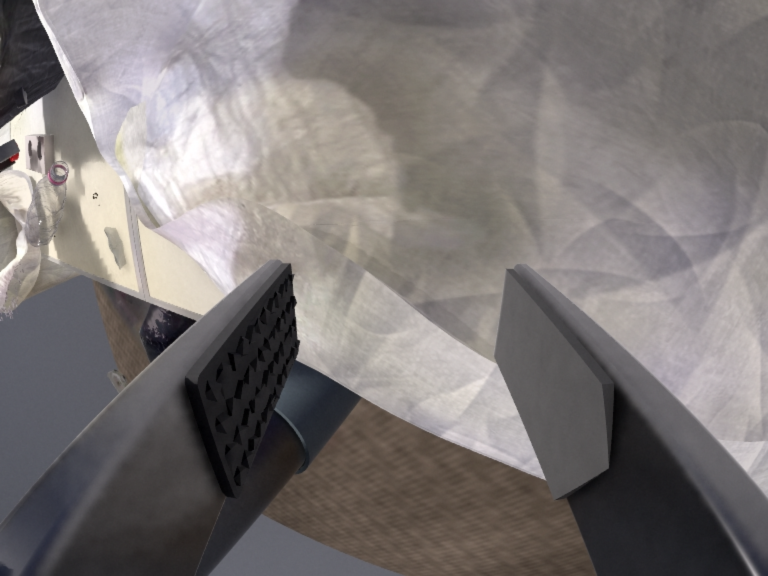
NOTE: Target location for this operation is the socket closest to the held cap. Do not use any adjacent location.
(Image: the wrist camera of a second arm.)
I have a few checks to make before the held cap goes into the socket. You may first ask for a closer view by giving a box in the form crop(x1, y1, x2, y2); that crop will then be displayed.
crop(0, 90, 100, 190)
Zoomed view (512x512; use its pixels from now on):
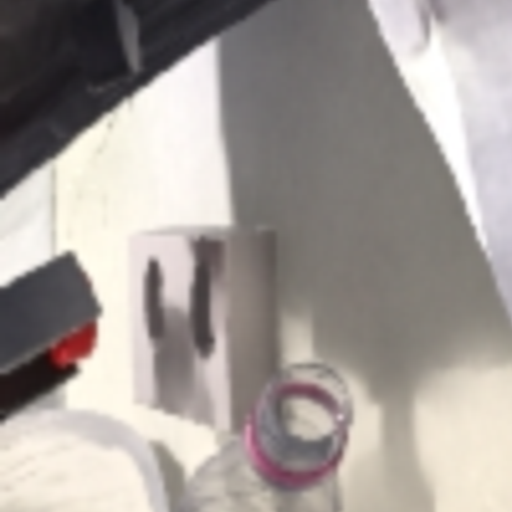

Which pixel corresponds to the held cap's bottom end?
[85, 312]

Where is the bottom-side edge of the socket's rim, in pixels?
[157, 350]

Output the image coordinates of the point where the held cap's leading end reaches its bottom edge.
[89, 358]

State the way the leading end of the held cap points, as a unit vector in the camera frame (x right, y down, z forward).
[0.30, -0.40, 0.86]

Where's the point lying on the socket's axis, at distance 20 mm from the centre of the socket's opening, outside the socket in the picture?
[103, 314]

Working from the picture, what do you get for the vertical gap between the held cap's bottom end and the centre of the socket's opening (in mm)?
26.4

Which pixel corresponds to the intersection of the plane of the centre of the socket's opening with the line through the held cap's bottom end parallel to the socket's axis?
[153, 298]

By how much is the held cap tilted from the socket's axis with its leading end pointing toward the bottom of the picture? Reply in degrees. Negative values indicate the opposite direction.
-3

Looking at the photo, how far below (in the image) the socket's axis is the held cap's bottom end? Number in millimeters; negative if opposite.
-1.8

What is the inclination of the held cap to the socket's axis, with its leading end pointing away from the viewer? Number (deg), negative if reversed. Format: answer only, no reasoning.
+5
